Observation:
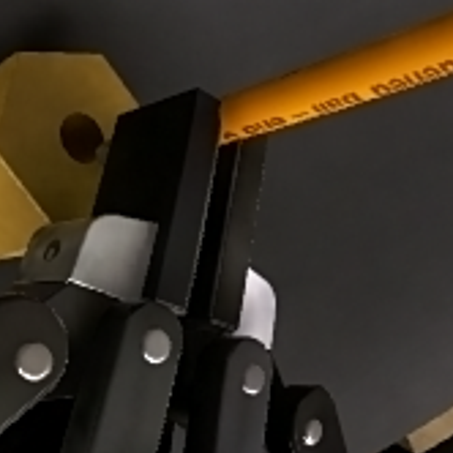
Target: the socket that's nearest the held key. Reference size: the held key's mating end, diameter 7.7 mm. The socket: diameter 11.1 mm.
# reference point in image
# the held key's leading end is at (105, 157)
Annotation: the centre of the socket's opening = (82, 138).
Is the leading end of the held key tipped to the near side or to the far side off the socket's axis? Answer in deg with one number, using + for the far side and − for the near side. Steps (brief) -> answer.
If it were straight, the held key would be seen about 42° from end-on
It's seen about 38° from end-on
Its rear end leans 42 - 38 = 4° to the near side, so its leading end points to the far side
So: +4
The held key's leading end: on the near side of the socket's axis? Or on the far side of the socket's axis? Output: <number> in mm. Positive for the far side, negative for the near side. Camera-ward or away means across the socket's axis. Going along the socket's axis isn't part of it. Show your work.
Leading end at (105, 157), socket at (82, 138)
Gap along the axis ≈ 2.0 mm
Pushed straight in, it lands at (99, 159)
Its miss has a component of 5.9 px to the far side
Scale that way ≈ 3.71 px/mm
Offset = 5.9 / 3.71 = 1.6 mm
So: +1.6
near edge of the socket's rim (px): (63, 146)
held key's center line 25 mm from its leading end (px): (190, 130)
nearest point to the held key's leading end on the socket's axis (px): (88, 135)
